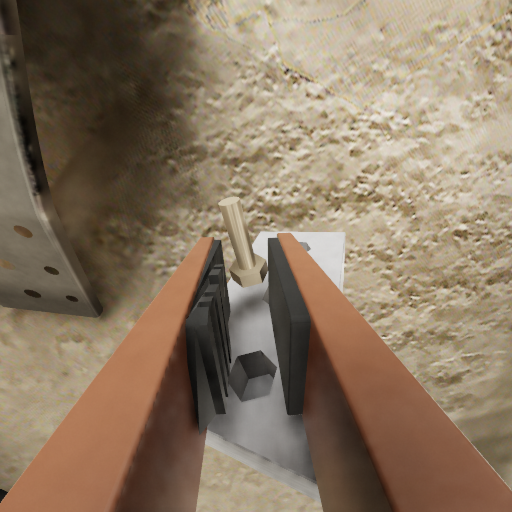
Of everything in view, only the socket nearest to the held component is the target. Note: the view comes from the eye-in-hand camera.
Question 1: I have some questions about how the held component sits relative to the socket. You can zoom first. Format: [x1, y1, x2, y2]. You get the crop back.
[170, 160, 370, 360]
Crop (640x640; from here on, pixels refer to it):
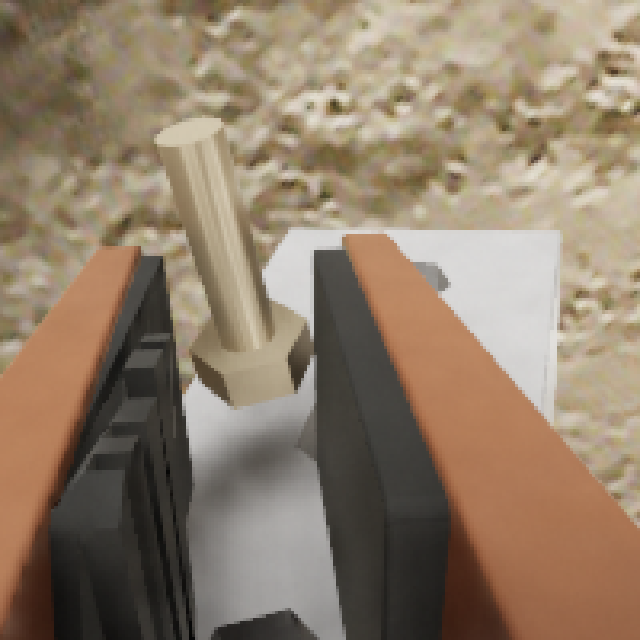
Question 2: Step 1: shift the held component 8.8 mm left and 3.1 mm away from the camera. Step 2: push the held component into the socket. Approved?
No. That move goes the wrong way. Shift the held component 8.8 mm right and 3.1 mm away from the camera. Then slide it straight in.
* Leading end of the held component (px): (257, 367)
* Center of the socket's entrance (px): (354, 430)
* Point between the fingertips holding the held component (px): (250, 367)
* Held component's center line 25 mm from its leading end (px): (191, 142)
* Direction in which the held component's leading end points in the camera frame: [0.21, 0.80, 0.56]
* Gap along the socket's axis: 15.9 mm
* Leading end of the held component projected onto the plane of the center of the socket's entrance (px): (288, 467)
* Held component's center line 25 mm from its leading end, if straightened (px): (190, 145)
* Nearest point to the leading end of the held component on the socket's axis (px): (333, 329)
